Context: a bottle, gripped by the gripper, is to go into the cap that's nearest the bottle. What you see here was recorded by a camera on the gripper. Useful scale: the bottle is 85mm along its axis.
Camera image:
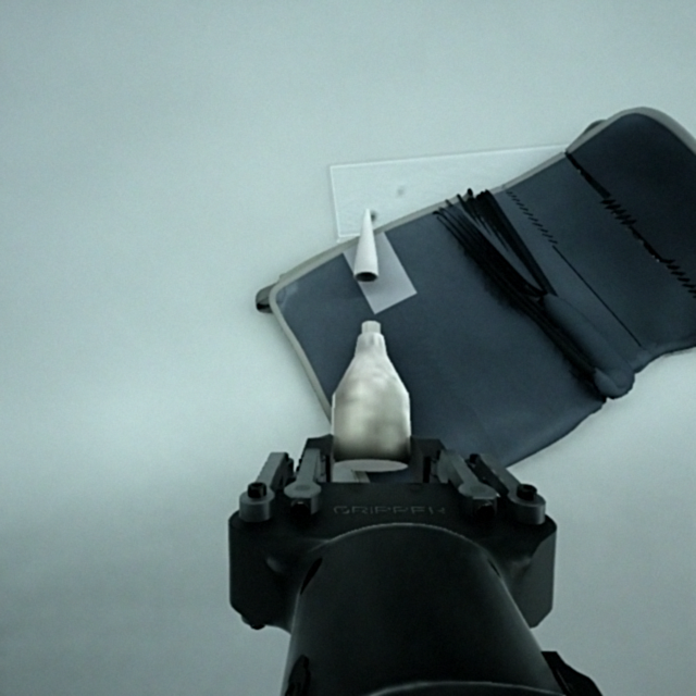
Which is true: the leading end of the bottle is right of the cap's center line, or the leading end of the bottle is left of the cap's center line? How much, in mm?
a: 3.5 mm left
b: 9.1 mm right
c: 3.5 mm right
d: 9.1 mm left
c

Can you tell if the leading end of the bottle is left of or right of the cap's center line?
right

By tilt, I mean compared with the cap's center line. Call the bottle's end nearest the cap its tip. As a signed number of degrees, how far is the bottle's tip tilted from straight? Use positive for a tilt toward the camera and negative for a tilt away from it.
-8°

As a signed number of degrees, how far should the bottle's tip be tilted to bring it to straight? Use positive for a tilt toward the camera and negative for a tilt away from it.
+8°

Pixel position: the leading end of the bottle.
(370, 325)

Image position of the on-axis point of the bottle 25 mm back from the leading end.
(370, 362)

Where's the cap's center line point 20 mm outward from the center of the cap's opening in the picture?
(365, 305)

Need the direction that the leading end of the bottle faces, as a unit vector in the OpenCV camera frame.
[0.03, -0.90, 0.43]

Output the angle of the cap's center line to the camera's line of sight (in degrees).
63

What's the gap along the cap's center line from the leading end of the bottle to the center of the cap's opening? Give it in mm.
33.1 mm

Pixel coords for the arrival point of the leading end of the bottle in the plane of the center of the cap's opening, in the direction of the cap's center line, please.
(371, 277)

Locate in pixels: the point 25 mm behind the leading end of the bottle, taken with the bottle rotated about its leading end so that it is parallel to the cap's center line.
(370, 364)
